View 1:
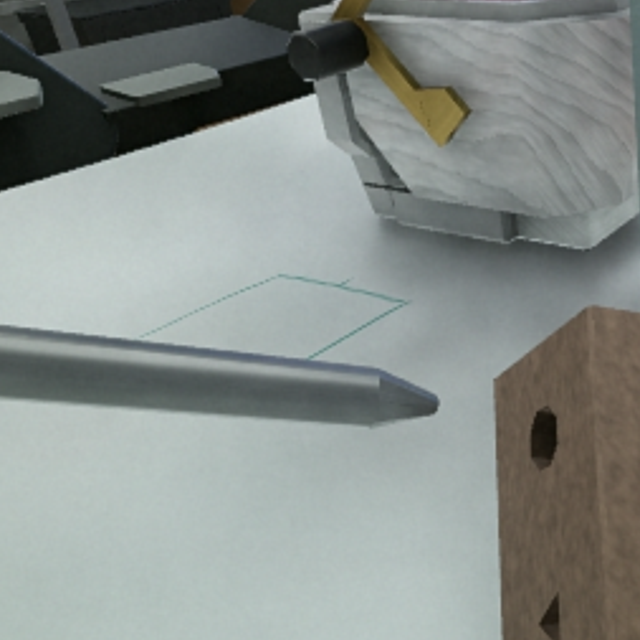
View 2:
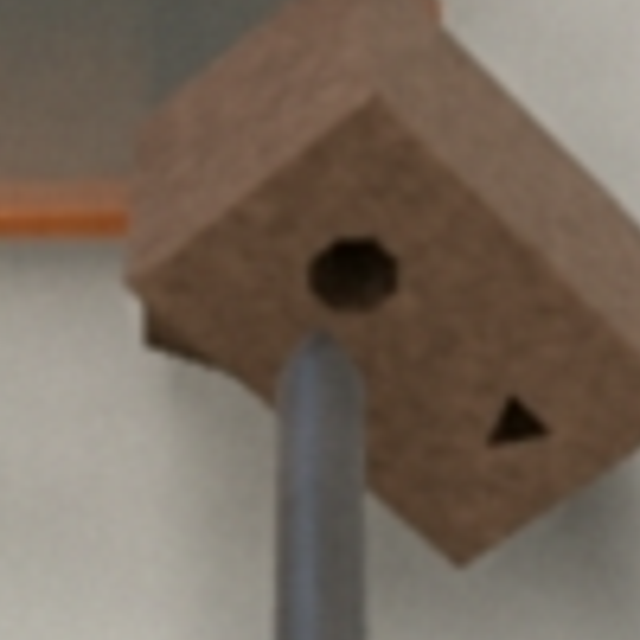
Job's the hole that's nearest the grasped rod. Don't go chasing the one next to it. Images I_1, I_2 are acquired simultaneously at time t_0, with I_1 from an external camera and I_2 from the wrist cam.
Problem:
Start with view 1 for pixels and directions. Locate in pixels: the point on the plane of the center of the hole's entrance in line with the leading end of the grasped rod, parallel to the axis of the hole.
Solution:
(538, 412)
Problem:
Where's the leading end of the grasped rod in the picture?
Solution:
(437, 404)
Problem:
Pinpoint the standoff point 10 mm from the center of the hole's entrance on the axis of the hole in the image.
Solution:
(458, 432)
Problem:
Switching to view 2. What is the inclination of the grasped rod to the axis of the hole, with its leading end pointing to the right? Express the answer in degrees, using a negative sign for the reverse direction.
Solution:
+1
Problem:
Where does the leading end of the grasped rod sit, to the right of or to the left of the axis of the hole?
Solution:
left
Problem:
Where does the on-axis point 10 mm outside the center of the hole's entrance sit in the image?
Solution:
(357, 343)
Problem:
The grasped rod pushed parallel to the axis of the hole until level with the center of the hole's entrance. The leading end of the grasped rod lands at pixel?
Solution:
(316, 258)
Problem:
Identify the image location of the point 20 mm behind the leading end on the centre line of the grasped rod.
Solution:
(319, 494)
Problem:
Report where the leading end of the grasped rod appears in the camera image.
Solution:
(319, 339)
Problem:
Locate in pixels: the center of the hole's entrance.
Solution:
(354, 275)
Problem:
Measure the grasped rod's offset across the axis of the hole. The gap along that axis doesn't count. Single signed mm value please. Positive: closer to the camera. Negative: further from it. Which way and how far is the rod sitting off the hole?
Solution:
1.8
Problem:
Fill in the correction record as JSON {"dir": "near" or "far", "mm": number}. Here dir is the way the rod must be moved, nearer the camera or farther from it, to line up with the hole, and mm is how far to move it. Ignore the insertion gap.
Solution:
{"dir": "far", "mm": 1.8}
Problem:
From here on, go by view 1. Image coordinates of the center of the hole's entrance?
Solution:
(543, 438)
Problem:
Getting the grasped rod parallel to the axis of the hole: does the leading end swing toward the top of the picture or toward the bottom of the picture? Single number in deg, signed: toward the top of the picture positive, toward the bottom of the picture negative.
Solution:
+1
